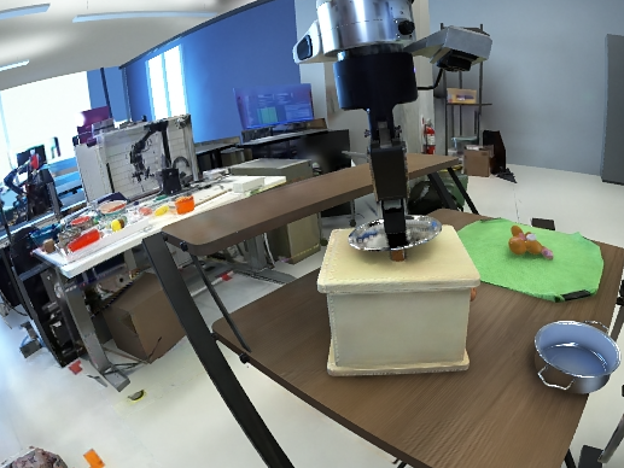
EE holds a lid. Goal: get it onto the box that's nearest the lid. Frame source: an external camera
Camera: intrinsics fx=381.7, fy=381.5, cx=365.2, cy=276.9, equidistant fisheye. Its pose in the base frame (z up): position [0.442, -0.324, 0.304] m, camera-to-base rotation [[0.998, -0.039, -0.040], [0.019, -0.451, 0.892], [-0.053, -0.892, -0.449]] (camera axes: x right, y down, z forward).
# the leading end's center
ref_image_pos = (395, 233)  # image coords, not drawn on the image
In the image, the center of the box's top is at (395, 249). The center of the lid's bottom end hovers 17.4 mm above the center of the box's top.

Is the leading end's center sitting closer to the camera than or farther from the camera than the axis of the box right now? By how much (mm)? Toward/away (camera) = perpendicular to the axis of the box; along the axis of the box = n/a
Hard to tell from this view: probably between 10 mm closer and 4 mm farther. I'd look again from closer, or from another side.
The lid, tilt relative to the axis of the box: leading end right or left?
right
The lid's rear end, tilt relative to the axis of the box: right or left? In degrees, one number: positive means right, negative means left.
-7
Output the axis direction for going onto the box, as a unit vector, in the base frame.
[0.00, 0.00, -1.00]
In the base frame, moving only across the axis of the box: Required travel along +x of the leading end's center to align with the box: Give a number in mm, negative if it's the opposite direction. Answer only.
0
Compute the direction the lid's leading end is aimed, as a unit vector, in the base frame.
[0.12, 0.00, -0.99]
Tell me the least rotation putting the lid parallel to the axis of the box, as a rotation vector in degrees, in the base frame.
[0, 7, 0]
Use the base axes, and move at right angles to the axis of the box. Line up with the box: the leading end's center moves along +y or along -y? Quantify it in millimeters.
Hard to tell from this view: probably between 13 mm -y and 1 mm +y. I'd look again from closer, or from another side.
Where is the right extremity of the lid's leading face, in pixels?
(435, 228)
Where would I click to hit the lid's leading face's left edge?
(354, 239)
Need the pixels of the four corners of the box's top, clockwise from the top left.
(331, 229), (452, 224), (482, 278), (315, 284)
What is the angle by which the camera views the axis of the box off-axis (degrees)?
67 degrees
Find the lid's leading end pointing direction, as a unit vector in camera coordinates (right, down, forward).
[0.17, 0.88, 0.44]
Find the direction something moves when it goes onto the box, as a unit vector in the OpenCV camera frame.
[0.05, 0.89, 0.45]
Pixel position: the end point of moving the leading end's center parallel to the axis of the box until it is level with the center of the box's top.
(395, 249)
